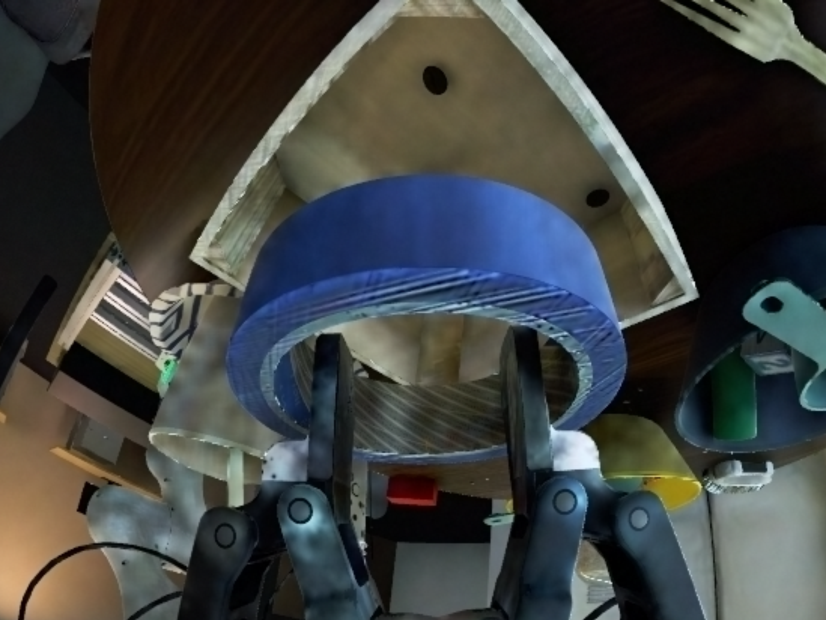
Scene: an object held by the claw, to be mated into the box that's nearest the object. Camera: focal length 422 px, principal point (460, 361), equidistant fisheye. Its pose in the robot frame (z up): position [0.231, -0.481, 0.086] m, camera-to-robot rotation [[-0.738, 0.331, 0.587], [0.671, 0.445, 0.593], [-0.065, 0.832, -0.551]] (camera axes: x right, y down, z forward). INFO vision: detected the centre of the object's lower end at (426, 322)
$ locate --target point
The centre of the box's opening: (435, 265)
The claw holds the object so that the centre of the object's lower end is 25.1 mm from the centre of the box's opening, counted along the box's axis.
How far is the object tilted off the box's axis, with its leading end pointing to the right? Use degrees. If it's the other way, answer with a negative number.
-7
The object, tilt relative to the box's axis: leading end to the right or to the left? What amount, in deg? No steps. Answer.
Left, 7°
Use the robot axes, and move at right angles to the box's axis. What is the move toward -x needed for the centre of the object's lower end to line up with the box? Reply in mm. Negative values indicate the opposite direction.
-1.7
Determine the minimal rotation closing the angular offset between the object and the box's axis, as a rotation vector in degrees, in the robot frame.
[6, 3, 0]
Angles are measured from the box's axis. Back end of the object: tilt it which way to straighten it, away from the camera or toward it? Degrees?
Toward the camera, 2°
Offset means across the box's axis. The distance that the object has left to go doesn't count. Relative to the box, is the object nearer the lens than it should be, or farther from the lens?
Nearer
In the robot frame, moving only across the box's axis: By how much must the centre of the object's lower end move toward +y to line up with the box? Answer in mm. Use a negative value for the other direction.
+1.4
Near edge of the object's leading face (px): (451, 170)
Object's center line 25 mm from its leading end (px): (427, 405)
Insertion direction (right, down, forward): [0.06, -0.83, 0.55]
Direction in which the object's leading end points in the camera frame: [-0.05, -0.86, 0.51]
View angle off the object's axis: 54°
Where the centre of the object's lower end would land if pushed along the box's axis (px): (435, 260)
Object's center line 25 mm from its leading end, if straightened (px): (415, 403)
